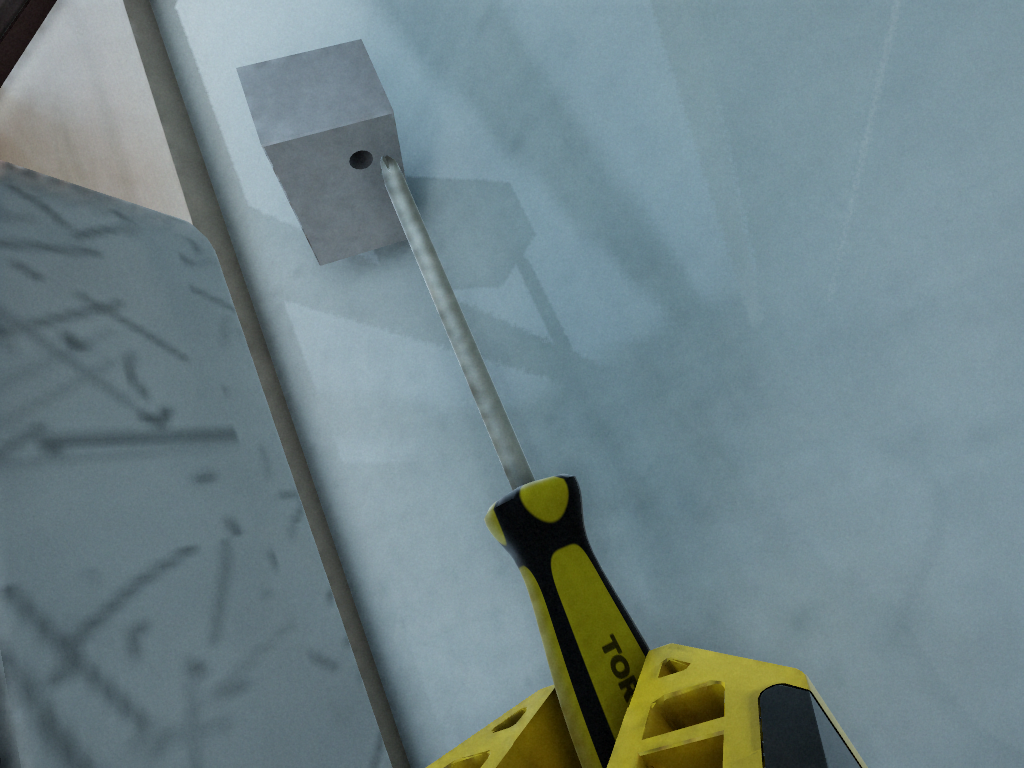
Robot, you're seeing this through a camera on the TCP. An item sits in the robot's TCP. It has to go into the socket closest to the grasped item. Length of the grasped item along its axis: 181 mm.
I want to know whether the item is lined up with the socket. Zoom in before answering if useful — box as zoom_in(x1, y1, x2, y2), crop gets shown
zoom_in(290, 80, 460, 250)
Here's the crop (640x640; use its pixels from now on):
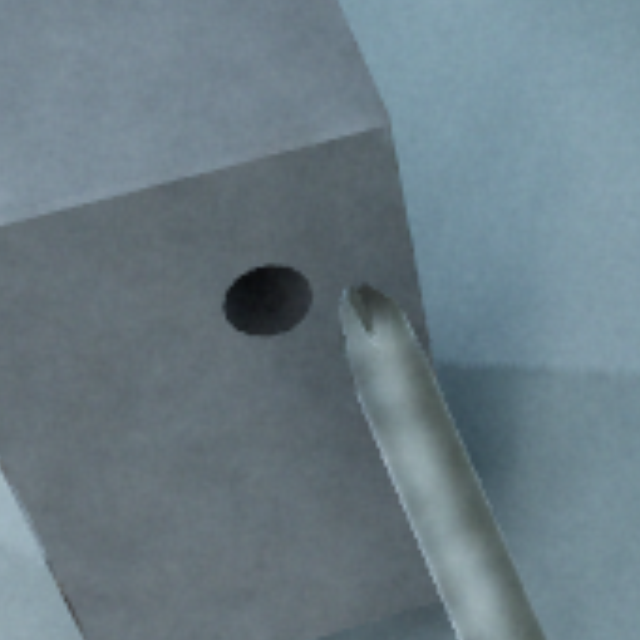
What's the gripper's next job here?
Move the item 5.8 mm left and 3.7 mm farther from the camera. Then push it straight in.
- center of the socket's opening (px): (268, 301)
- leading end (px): (355, 291)
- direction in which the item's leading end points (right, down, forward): [-0.39, -0.87, 0.31]
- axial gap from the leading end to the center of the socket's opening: 5.4 mm
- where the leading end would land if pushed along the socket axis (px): (330, 233)
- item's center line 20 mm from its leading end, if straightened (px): (451, 518)
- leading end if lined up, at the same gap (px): (291, 359)
